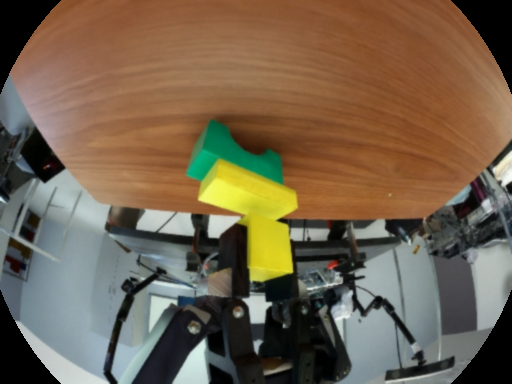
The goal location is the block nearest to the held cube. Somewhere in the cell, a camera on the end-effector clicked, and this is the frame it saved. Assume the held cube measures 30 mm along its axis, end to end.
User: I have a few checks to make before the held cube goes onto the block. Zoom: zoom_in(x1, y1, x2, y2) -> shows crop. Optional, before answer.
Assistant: zoom_in(160, 140, 350, 330)
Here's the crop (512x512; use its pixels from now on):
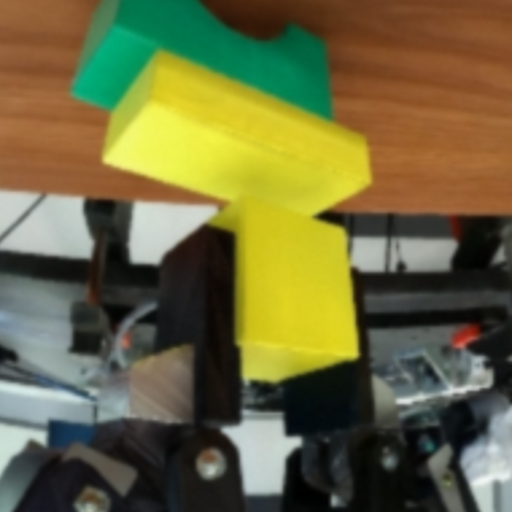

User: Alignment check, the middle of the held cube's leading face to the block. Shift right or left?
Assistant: Left

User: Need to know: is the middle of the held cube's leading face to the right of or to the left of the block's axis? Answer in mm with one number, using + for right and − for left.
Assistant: +4.5

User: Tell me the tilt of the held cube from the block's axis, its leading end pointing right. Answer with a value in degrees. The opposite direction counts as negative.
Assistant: -2
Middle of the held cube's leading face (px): (258, 237)
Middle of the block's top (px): (240, 175)
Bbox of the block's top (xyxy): [99, 100, 374, 224]
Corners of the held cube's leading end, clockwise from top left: (173, 244), (240, 191), (347, 227), (272, 271)
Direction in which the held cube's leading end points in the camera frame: [-0.03, -0.79, 0.61]
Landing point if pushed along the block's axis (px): (258, 181)
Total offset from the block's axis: 5.5 mm
